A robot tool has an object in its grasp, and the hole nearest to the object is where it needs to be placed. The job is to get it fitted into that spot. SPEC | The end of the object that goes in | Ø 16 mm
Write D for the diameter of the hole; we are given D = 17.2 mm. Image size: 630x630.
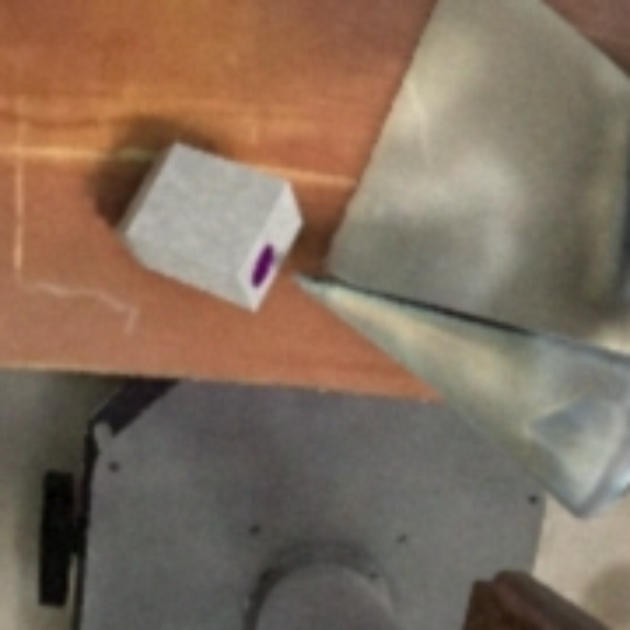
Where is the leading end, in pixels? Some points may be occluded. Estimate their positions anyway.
(291, 275)
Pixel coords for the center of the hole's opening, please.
(263, 266)
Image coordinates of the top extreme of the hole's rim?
(270, 246)
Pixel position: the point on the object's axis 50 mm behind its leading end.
(406, 329)
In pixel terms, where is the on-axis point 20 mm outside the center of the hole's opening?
(307, 284)
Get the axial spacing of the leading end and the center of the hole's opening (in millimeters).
13.2 mm
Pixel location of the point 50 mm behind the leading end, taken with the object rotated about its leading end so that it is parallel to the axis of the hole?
(407, 324)
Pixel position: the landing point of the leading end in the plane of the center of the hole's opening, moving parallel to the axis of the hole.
(262, 263)
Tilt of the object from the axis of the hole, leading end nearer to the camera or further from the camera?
nearer
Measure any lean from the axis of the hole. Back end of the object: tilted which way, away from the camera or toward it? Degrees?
Away from the camera, 5°
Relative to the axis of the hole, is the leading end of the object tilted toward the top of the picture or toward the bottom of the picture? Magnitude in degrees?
up, 2°
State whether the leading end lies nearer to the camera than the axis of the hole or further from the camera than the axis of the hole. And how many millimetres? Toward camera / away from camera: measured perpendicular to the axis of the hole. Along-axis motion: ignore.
Hard to tell from this view: probably between 17.0 mm nearer and 1.0 mm further. A closer look or another angle would help.
